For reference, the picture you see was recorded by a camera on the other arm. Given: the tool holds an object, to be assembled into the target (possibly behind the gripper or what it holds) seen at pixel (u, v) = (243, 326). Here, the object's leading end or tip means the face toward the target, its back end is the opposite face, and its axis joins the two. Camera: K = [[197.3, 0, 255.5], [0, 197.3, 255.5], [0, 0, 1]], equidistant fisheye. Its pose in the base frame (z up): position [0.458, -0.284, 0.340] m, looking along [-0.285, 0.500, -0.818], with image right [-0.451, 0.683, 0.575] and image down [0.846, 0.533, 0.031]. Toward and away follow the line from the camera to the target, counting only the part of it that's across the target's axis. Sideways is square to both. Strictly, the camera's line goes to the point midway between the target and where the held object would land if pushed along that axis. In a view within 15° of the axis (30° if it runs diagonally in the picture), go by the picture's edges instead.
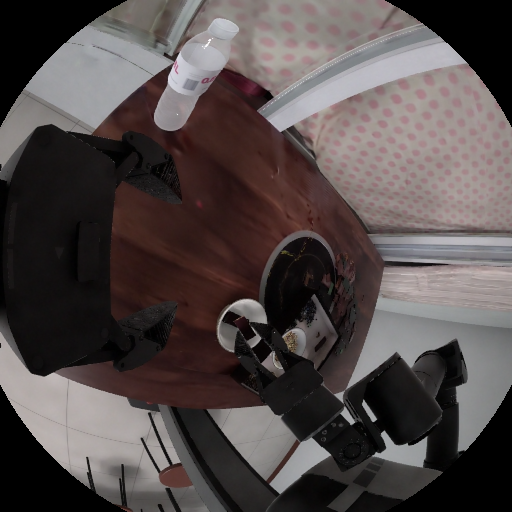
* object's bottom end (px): (245, 328)
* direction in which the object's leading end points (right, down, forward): [-0.36, -0.11, 0.93]
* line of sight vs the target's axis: 38.0 degrees
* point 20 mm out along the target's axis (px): (249, 330)
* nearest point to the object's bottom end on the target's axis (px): (245, 328)
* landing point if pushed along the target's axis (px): (242, 327)
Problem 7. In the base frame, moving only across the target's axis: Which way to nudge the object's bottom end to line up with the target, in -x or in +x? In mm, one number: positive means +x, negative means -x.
-1
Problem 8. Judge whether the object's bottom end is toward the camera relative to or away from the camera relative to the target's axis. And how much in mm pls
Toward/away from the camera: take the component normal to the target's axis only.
Can't tell exactly from this view: probably between 8 mm toward and 2 mm away. I'd look again from closer, or from another side.
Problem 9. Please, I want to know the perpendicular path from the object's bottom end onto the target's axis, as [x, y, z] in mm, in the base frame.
[-0.6, 1.3, 0.0]
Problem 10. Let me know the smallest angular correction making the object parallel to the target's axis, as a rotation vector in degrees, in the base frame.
[-10, -11, 0]
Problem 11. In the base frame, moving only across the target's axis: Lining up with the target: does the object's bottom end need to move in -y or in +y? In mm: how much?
Can't tell exactly from this view: probably between 7 mm -y and 4 mm +y. A closer look or another angle would help.
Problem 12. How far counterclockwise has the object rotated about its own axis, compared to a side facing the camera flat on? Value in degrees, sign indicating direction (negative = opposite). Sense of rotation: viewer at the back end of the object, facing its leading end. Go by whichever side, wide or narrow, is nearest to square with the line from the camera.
-3.1
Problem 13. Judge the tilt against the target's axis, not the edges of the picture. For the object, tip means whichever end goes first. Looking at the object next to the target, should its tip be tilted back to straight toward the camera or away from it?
Its tip should be tilted back toward the camera.
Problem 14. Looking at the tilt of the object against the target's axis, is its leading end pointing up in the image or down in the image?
up
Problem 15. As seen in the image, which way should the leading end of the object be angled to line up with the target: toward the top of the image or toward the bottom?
bottom
